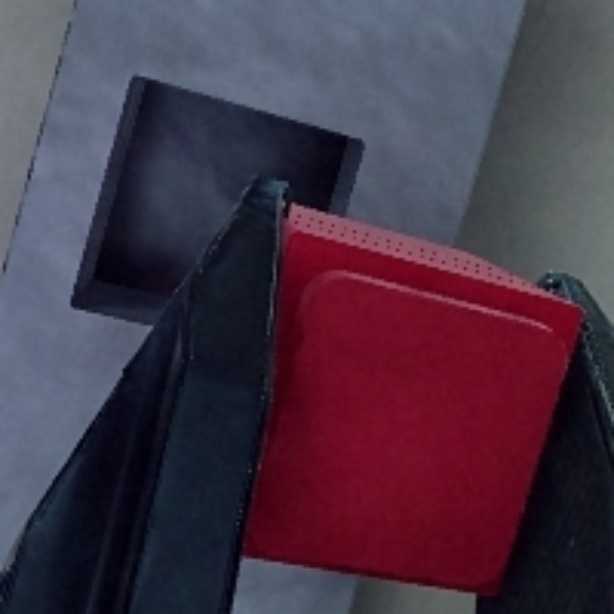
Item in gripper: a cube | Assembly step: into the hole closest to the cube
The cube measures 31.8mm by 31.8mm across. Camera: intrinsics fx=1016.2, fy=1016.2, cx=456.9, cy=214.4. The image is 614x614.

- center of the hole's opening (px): (220, 222)
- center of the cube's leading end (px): (330, 336)
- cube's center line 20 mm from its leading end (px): (362, 376)
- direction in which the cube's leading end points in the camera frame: [-0.30, -0.12, 0.95]
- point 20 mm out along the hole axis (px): (217, 241)
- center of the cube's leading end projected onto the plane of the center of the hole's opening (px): (323, 318)
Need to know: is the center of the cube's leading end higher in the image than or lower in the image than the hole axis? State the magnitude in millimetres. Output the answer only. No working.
14.5 mm lower
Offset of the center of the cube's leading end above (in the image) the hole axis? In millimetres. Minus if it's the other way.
-14.5
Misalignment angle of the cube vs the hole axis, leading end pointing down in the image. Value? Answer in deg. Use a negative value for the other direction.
-1
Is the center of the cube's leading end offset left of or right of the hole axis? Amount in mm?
14.2 mm right
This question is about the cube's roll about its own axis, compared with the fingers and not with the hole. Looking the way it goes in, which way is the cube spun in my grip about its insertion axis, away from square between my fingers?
Counterclockwise
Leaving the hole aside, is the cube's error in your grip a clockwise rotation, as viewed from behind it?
No
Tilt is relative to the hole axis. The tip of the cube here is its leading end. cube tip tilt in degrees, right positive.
-6
